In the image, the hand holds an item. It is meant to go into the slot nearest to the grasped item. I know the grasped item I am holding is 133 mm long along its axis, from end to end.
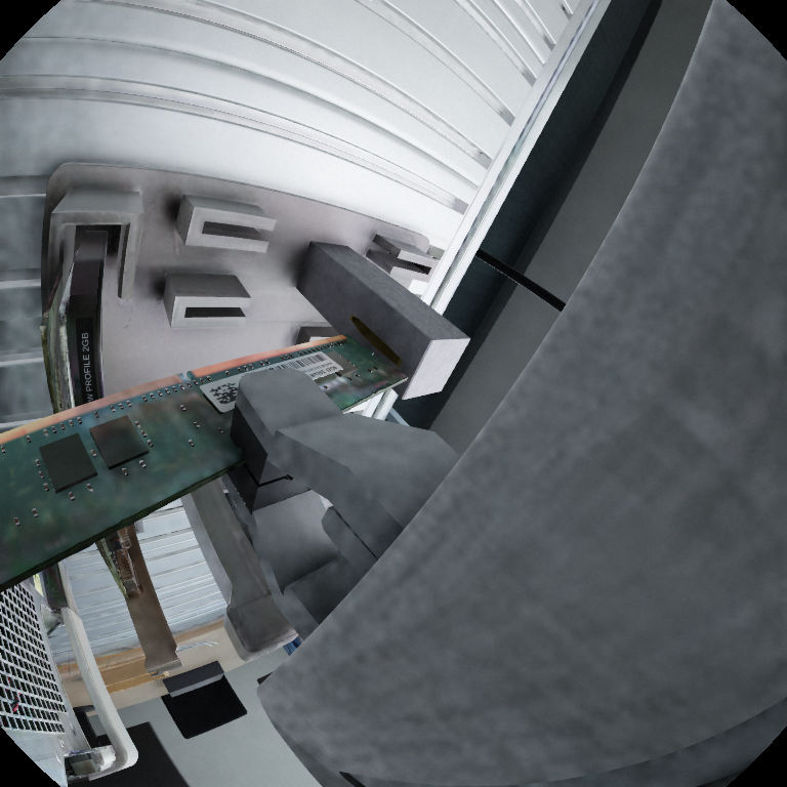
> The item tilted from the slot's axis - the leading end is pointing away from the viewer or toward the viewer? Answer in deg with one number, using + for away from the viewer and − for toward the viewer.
16

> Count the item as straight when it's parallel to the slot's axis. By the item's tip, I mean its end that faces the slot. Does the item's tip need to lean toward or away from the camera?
It needs to lean toward the camera.

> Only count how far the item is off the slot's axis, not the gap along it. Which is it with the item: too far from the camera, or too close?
Too close to the camera, 6.8 mm.

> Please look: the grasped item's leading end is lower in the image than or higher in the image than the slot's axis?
Lower

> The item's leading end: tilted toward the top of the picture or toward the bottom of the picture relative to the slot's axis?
Up

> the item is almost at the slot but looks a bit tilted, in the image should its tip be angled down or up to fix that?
its tip should be angled down.
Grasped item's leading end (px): [375, 355]
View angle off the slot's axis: 48 deg
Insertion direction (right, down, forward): [0.71, -0.14, 0.69]
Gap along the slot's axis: 5.5 mm
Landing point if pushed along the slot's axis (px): [386, 354]
